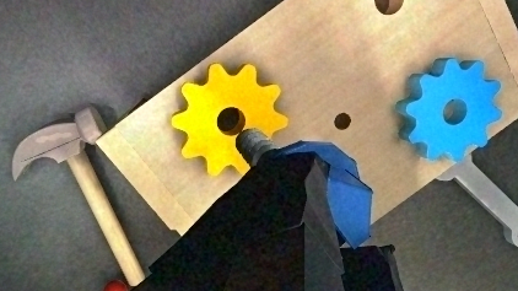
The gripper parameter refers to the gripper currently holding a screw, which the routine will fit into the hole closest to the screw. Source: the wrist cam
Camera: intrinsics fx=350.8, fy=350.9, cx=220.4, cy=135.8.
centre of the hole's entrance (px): x=231, y=121
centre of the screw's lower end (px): x=248, y=141
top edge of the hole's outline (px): x=231, y=107
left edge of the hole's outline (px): x=216, y=121
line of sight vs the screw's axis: 29°
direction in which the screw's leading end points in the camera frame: [-0.25, -0.35, 0.90]
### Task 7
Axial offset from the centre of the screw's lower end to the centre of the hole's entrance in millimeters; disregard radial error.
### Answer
Hard to tell when looking along the axis: roughly 27 to 44 mm. A side view would settle it.
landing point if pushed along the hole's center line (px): x=235, y=127
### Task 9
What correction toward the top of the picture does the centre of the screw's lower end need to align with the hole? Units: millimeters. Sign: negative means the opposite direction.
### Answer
+2.8
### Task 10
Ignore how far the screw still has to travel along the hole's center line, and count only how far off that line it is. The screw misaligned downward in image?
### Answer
Yes
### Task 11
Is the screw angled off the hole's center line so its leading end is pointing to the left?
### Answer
yes
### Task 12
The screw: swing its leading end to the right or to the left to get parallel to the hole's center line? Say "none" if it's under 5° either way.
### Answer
right
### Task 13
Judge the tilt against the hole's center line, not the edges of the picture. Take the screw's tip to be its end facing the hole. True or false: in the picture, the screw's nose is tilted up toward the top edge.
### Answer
True
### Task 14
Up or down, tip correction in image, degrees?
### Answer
Down 9°
